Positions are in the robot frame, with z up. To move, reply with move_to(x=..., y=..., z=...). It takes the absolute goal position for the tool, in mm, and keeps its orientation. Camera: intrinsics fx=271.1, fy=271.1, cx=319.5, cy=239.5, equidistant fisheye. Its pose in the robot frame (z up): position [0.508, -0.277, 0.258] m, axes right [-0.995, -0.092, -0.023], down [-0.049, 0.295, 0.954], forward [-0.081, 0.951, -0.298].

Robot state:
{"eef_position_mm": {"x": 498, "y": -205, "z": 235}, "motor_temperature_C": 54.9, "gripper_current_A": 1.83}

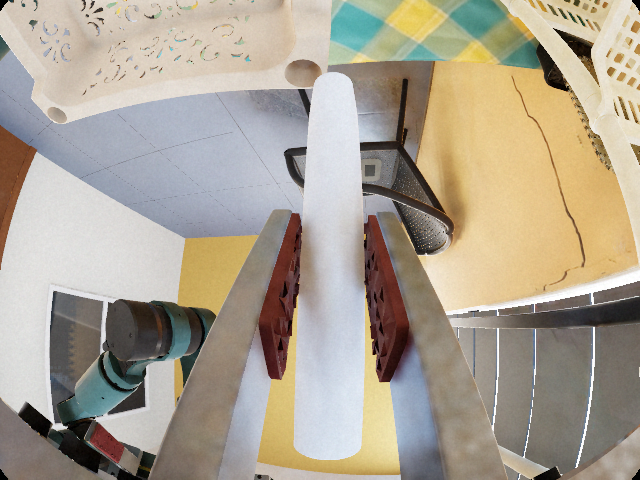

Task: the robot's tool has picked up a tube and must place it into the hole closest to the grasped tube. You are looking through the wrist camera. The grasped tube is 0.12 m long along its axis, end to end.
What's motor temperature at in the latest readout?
54.9 C
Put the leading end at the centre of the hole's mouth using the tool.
move_to(x=510, y=-200, z=221)
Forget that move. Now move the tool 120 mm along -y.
move_to(x=498, y=-325, z=235)
